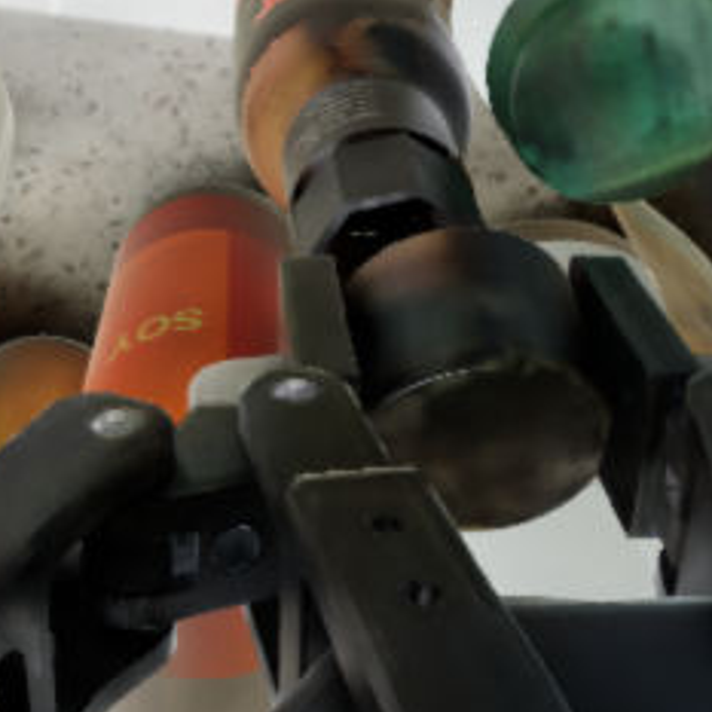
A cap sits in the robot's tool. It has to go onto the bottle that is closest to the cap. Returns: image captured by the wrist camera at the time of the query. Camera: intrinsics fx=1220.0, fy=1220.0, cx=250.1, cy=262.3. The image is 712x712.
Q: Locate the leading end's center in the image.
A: [451, 318]

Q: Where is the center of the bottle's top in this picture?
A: [399, 277]

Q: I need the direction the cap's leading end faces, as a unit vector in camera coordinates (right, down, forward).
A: [-0.01, -0.66, 0.75]

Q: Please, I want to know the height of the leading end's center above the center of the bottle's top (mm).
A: 5

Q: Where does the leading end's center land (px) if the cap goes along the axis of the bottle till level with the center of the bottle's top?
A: [446, 301]

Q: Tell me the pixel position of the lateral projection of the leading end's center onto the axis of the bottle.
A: [404, 294]

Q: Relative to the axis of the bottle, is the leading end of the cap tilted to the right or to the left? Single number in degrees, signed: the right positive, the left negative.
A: 4

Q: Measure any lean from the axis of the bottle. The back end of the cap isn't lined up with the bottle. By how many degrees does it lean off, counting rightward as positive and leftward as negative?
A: -4°

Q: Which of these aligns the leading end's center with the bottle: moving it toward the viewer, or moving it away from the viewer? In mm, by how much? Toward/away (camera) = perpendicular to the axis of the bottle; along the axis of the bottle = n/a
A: 6 mm toward

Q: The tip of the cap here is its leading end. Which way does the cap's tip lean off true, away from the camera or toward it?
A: Toward

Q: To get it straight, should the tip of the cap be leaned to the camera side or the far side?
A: Lean it 15° to the far side.
